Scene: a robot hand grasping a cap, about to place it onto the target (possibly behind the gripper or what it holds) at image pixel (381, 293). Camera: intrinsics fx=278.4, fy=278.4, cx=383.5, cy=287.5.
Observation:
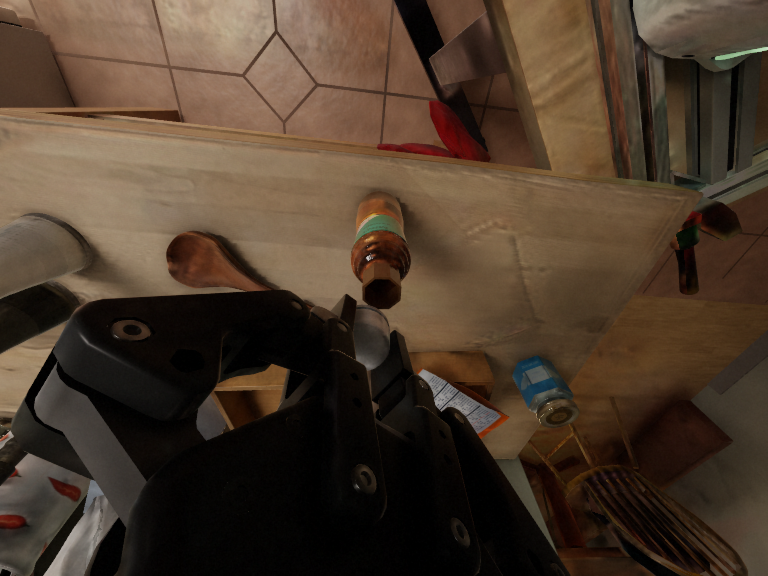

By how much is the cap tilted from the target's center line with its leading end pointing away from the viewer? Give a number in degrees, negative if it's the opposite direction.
14
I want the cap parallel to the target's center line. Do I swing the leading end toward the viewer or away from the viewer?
toward
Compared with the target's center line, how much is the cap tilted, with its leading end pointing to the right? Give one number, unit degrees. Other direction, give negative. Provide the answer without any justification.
-1
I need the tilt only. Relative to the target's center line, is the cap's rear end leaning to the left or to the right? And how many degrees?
right, 1°
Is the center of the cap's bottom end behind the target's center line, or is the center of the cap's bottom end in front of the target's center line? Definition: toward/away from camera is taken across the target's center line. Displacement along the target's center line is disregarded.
behind
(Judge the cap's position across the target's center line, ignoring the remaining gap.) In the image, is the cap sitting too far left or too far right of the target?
Left
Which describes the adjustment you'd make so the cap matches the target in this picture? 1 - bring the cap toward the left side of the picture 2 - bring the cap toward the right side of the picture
2
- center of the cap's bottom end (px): x=362, y=329
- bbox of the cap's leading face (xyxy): [335, 304, 389, 352]
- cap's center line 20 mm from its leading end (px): x=361, y=348
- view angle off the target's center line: 34°
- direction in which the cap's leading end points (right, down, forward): [-0.05, -0.33, 0.94]
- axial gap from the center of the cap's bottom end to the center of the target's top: 18.0 mm
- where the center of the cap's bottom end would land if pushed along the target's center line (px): x=363, y=309
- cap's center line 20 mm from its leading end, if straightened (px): x=361, y=356
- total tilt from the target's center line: 14°
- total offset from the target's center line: 15.4 mm
